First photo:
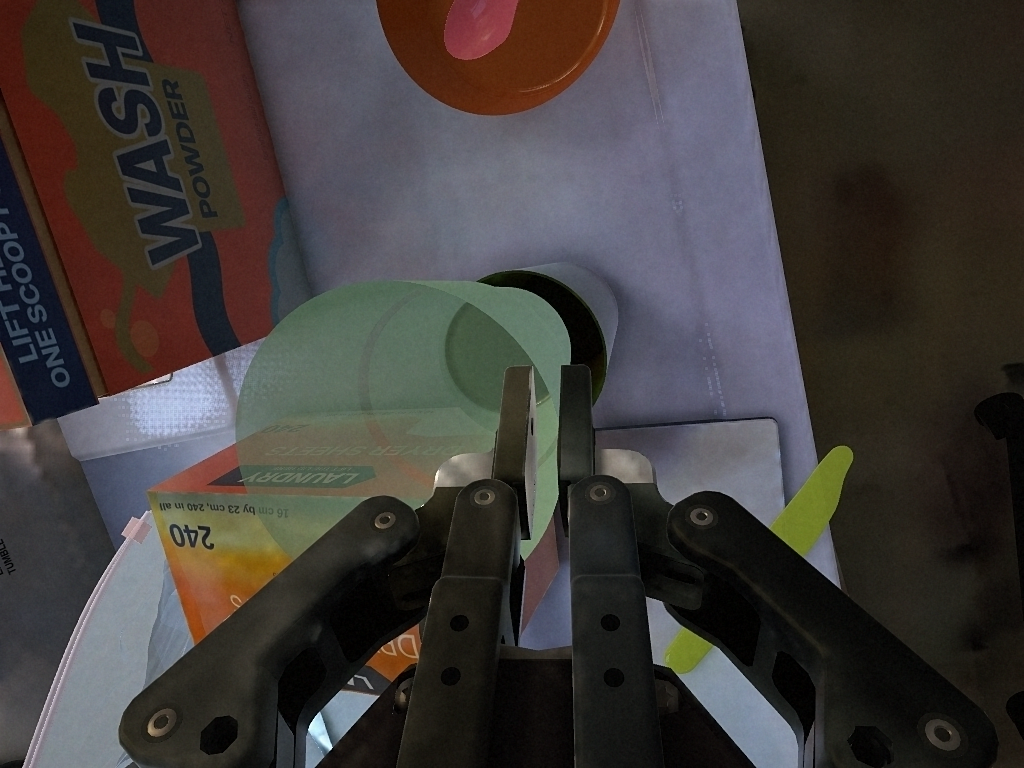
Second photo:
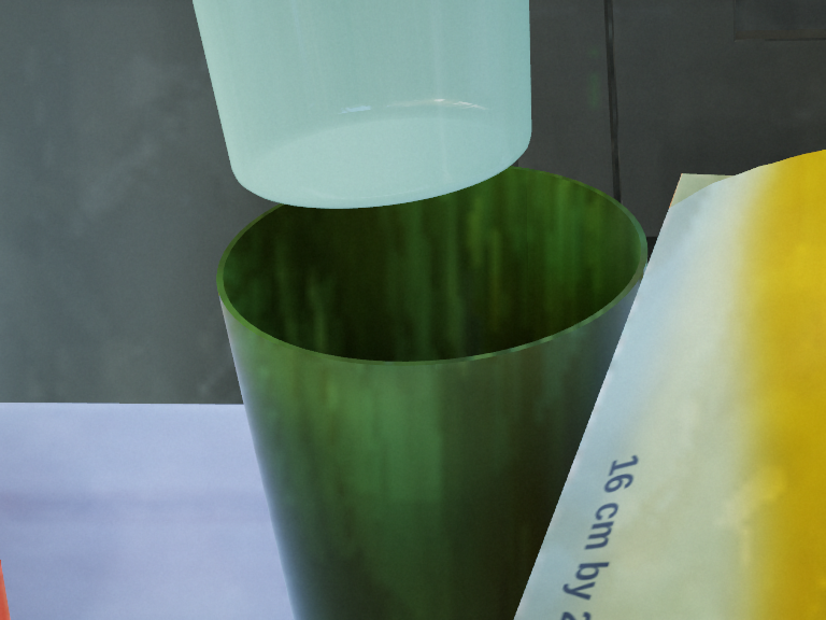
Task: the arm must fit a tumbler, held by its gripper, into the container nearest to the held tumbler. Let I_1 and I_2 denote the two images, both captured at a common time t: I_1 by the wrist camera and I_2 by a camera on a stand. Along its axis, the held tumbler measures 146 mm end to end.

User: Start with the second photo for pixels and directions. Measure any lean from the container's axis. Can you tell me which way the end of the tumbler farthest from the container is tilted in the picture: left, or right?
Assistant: Left
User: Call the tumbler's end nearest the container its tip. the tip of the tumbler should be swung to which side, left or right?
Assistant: left
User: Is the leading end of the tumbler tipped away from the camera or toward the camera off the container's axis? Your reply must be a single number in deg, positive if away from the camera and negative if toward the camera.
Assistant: -7
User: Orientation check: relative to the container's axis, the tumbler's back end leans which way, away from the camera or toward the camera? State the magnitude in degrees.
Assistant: away, 7°
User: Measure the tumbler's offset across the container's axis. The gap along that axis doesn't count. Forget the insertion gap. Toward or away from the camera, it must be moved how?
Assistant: Toward the camera
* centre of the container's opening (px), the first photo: (520, 357)
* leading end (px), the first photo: (507, 350)
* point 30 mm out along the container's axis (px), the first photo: (501, 375)
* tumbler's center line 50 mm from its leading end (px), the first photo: (482, 373)
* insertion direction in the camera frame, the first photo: [0.27, -0.27, 0.93]
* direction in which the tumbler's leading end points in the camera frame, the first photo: [0.18, -0.20, 0.96]
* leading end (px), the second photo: (383, 160)
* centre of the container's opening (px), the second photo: (431, 258)
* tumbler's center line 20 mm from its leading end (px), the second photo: (369, 52)
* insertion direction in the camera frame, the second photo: [0.08, 0.88, 0.47]
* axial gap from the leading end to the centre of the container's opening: 18.7 mm
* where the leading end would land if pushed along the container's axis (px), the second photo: (392, 254)
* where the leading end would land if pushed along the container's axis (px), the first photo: (519, 341)
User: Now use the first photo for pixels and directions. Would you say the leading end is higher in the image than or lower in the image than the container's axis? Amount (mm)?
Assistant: higher, 7.6 mm
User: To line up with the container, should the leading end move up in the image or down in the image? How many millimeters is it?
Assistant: down, 7.6 mm
